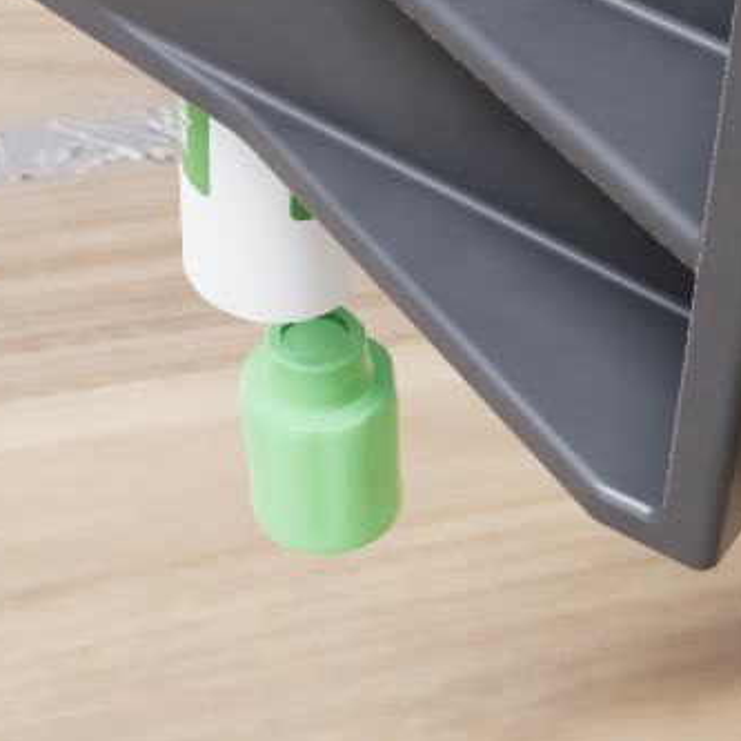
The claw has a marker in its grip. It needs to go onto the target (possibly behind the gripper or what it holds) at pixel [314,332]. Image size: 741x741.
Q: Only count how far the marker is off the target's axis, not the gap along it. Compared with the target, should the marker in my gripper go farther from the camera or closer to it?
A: It should go farther from the camera.
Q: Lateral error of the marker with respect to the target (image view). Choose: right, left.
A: Left
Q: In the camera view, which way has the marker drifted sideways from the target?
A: To the left
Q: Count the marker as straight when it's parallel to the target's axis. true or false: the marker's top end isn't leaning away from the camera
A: true
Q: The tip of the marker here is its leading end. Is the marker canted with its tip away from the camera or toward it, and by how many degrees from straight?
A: Tip away from the camera, 3.7°
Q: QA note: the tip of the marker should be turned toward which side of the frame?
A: Right
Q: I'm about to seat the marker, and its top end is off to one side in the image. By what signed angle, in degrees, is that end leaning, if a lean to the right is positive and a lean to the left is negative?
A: 5.0°
